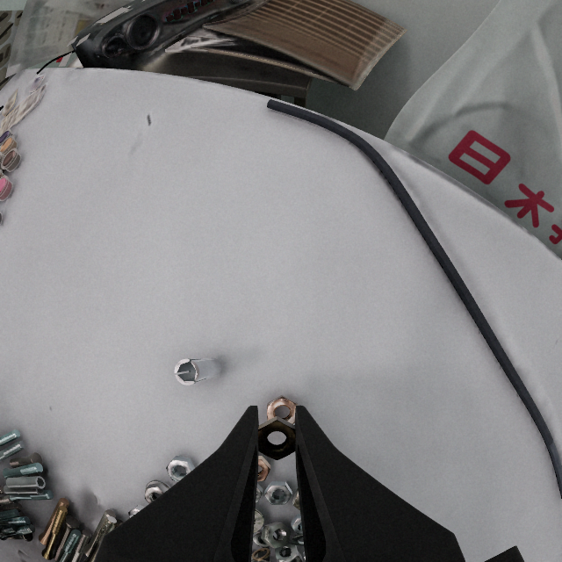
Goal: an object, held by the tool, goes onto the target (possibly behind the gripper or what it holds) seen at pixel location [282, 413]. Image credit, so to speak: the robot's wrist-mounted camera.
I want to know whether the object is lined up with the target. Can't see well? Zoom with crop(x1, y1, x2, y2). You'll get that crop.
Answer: crop(230, 380, 330, 480)
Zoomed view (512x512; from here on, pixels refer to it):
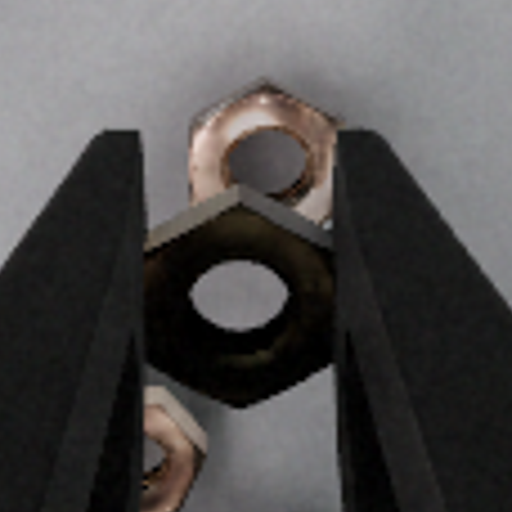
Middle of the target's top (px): (268, 170)
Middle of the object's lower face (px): (239, 282)
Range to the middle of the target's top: 15.3 cm
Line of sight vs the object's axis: 18 deg
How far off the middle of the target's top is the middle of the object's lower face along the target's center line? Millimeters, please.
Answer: Hard to tell when looking along the axis: probably 25 to 42 mm. A side view would settle it.
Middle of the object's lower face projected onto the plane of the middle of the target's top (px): (238, 187)
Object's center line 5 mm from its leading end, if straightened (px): (239, 301)
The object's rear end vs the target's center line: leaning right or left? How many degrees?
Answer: 0 deg
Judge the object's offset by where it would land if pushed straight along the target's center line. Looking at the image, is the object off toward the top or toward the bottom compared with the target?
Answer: It's off toward the bottom of the image.
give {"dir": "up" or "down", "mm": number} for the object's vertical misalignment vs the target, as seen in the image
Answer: {"dir": "down", "mm": 1.8}
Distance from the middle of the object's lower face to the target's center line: 3.5 mm
